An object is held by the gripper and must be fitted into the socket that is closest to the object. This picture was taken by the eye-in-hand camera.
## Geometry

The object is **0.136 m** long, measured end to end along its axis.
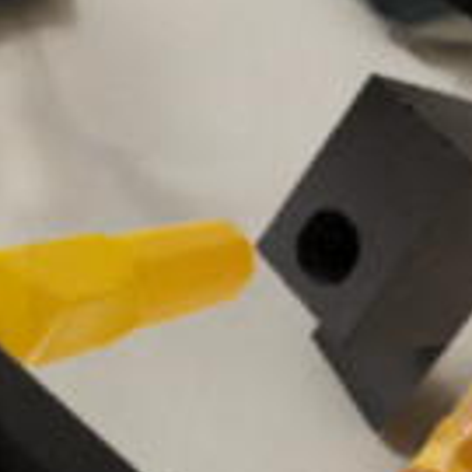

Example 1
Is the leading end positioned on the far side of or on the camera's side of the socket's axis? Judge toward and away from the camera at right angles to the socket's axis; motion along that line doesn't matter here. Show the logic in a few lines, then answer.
Leading end at (224, 258), socket at (327, 247)
Gap along the axis ≈ 30.7 mm
Pushed straight in, it lands at (352, 266)
Its miss has a component of 25.7 px towards the camera
Scale that way ≈ 5.09 px/mm
Offset = 25.7 / 5.09 = 5.0 mm
=> camera's side
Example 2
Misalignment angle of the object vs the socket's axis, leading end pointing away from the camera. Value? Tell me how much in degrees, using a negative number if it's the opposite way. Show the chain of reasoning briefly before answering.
Leading end at (224, 258)
30 mm back along its center line: (101, 288)
If it were straight, that would be at (61, 248)
The difference has a component of 37.3 px towards the camera
At about 5.74 px/mm, that's 37.3 / 5.74 = 6.5 mm
Its tail end leans asin(6.5 / 30) = 13° that way, so its leading end points away from the camera
=> +13
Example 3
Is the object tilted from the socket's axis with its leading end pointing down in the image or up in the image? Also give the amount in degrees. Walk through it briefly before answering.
Leading end at (224, 258)
30 mm back along its center line: (101, 288)
If it were straight, that would be at (61, 248)
The difference has a component of 36.3 px down in the image
At about 8.59 px/mm, that's 36.3 / 8.59 = 4.2 mm
Its tail end leans asin(4.2 / 30) = 8° that way, so its leading end points up in the image
=> 8° up
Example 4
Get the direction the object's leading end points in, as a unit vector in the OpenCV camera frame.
[0.45, 0.04, 0.89]
